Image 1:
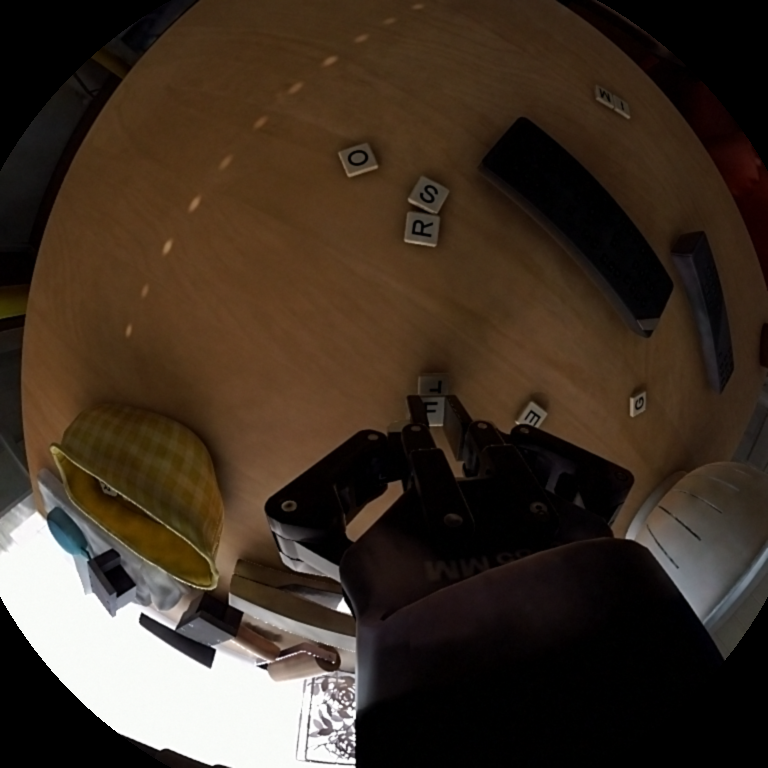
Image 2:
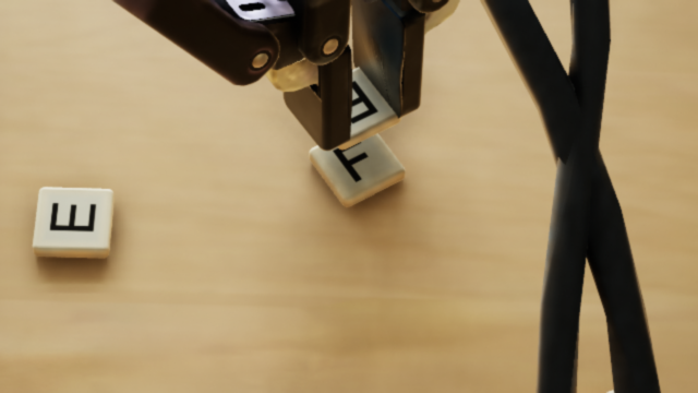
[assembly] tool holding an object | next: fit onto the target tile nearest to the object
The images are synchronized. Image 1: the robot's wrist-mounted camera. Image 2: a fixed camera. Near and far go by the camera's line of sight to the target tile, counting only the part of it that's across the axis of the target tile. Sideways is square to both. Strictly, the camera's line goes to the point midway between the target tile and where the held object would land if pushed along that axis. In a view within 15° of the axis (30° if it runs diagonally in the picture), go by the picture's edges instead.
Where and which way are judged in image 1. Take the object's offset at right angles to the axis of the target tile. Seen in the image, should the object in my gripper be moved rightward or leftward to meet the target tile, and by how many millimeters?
Rightward, 8.2 mm

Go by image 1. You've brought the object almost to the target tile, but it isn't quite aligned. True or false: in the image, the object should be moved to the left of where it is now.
False

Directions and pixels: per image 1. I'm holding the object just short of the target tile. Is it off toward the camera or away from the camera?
It's off away from the camera.
